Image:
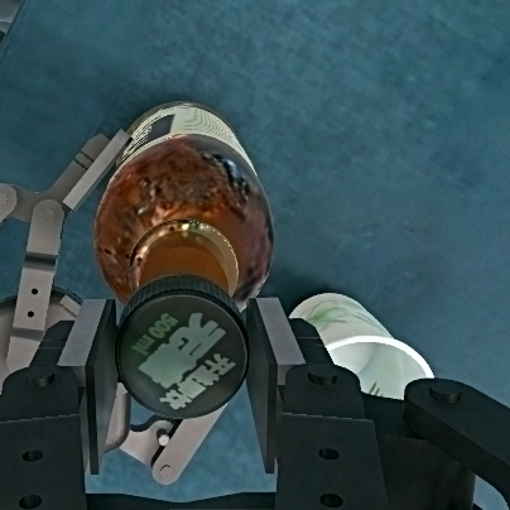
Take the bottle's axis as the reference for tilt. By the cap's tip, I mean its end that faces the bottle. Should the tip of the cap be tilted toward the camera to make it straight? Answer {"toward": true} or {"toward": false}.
{"toward": true}
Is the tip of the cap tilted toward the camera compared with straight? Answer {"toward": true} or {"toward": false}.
{"toward": false}
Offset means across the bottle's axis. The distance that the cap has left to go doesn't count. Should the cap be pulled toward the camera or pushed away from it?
pulled
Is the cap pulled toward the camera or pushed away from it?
pushed
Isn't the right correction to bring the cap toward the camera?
Yes
